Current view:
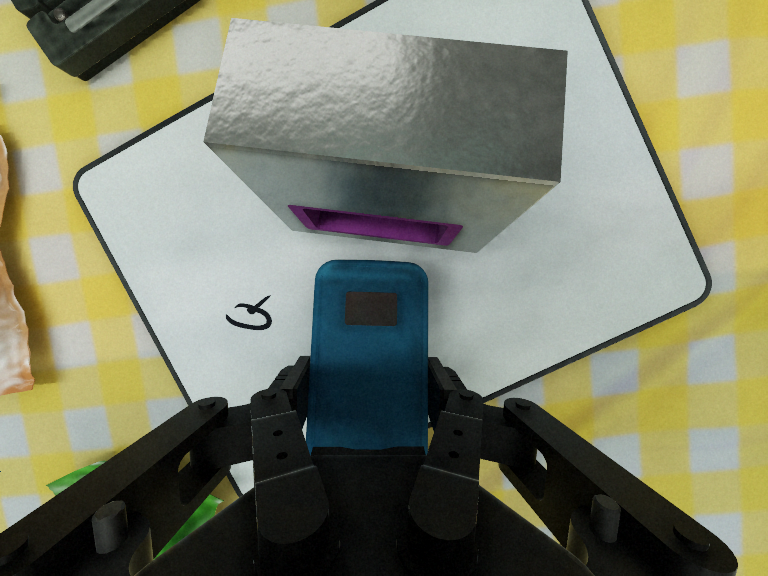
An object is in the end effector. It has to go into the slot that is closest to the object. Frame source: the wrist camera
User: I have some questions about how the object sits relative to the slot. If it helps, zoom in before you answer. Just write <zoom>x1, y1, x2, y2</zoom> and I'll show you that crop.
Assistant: <zoom>90, 100, 500, 510</zoom>
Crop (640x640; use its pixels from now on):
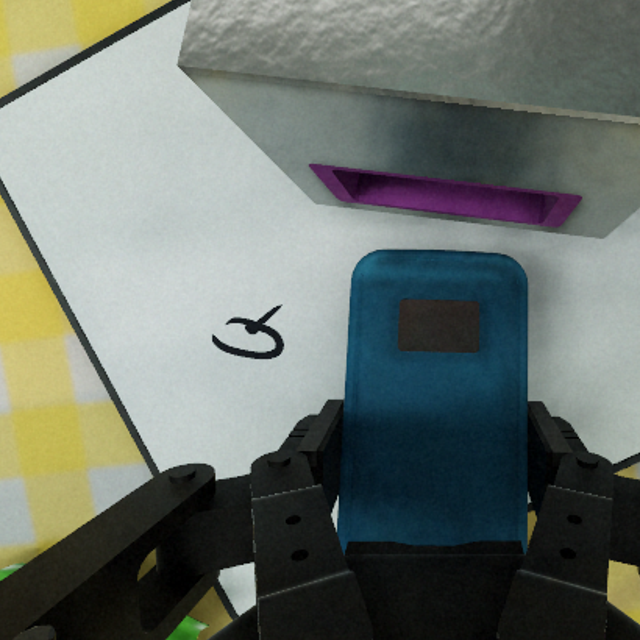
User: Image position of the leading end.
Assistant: (441, 256)
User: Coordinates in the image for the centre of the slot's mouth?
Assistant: (446, 198)
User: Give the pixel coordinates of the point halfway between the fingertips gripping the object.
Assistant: (435, 432)
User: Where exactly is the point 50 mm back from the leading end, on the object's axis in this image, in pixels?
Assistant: (436, 410)
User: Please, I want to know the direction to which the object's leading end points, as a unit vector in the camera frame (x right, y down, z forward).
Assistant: [0.02, -0.99, 0.14]
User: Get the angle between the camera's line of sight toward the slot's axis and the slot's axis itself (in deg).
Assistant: 71°
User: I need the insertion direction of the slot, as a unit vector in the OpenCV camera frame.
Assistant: [0.13, -0.98, 0.13]
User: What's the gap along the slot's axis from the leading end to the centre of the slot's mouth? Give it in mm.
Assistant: 8.8 mm
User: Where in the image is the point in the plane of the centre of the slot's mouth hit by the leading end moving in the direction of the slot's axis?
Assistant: (444, 230)
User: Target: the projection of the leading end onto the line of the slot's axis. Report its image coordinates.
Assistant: (441, 230)
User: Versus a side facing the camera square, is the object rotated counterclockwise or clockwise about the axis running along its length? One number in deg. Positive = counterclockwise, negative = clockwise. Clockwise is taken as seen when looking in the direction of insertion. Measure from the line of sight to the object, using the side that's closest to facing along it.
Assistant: 0
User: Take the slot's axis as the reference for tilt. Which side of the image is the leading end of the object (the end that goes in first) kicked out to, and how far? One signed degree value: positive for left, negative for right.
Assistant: 6°
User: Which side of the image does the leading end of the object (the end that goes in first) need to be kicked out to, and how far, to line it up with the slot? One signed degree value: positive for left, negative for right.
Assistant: -6°
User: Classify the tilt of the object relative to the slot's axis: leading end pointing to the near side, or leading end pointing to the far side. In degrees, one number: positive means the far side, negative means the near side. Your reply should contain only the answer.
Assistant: 1
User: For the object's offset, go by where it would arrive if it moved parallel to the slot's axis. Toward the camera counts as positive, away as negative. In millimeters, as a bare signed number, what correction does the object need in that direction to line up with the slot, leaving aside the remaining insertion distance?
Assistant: 32.9
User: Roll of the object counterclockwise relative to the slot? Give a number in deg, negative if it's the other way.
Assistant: -4
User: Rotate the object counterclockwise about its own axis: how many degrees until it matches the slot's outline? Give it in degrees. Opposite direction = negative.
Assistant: 4
